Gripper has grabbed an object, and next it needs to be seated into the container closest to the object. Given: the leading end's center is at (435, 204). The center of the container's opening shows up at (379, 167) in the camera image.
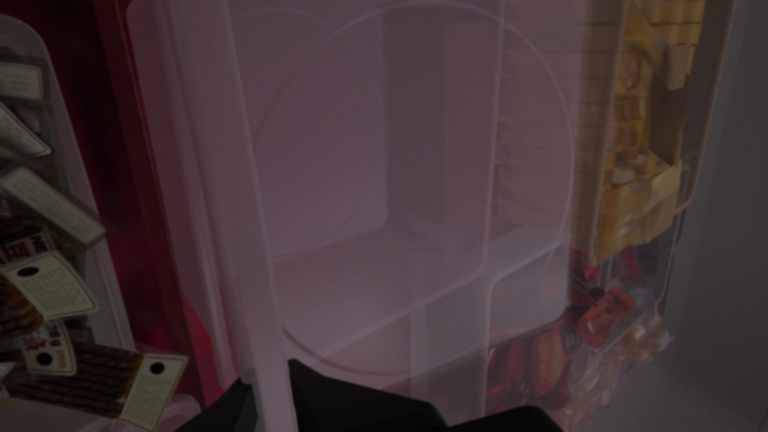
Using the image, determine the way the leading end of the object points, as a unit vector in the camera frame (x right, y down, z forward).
[-0.45, -0.26, 0.85]
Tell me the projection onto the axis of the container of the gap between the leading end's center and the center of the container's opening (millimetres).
82 mm
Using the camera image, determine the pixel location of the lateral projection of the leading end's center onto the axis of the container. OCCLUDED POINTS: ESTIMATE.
(458, 189)
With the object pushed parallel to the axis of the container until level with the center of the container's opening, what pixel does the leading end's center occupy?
(357, 179)
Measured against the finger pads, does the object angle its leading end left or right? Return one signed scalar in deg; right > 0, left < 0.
-10.4
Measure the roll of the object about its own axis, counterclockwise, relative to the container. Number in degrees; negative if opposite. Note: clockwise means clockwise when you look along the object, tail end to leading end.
0.9
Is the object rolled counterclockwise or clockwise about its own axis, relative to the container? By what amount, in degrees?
Counterclockwise, 0.9°
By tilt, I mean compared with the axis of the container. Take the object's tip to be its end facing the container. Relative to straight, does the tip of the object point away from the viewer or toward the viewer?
away
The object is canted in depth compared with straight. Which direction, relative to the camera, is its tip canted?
Away from the camera
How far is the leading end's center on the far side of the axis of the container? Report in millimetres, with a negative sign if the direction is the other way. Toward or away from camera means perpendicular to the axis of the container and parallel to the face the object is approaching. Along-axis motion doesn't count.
-19
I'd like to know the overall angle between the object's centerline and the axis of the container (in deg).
14.0°
